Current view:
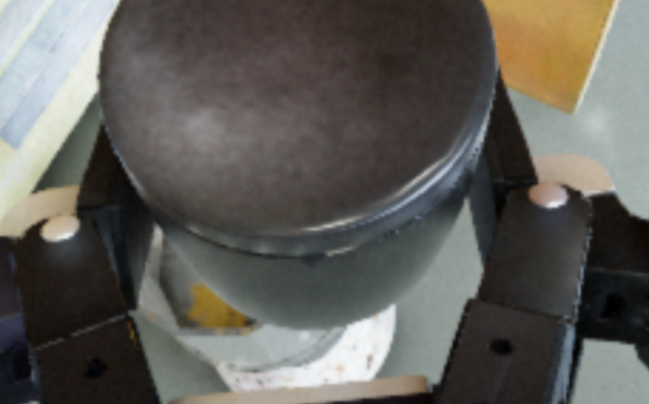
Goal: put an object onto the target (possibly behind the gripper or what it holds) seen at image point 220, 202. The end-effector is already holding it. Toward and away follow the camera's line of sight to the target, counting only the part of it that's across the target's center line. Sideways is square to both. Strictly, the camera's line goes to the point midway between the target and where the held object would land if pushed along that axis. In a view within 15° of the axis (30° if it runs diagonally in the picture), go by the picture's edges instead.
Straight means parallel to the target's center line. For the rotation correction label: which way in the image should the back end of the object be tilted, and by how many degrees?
Left, 8°
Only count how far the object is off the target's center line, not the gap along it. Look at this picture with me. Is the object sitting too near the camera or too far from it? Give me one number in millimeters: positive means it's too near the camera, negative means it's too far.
+11 mm
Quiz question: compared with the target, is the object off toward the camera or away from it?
Toward it
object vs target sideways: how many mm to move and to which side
16 mm, left
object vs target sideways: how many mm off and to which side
16 mm, right
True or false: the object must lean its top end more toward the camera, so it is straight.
True
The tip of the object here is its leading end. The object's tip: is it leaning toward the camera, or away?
toward
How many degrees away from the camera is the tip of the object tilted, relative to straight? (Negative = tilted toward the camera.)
-7°
